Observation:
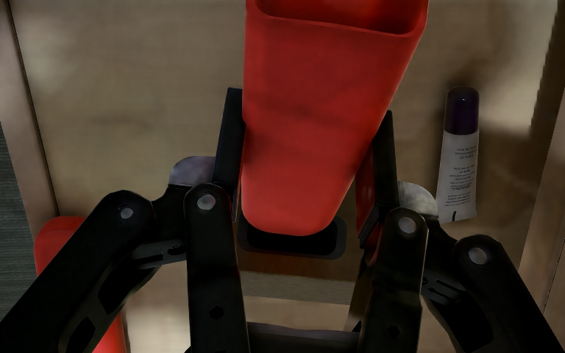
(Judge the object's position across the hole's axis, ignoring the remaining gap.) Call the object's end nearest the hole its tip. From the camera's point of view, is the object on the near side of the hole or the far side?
The far side.
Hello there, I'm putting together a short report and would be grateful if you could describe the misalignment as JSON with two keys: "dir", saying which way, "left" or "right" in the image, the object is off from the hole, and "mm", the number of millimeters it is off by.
{"dir": "left", "mm": 5}
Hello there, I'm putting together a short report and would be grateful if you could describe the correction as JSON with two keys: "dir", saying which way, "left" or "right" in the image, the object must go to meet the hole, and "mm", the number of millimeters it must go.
{"dir": "right", "mm": 5}
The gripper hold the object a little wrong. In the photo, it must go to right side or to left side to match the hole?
Right side
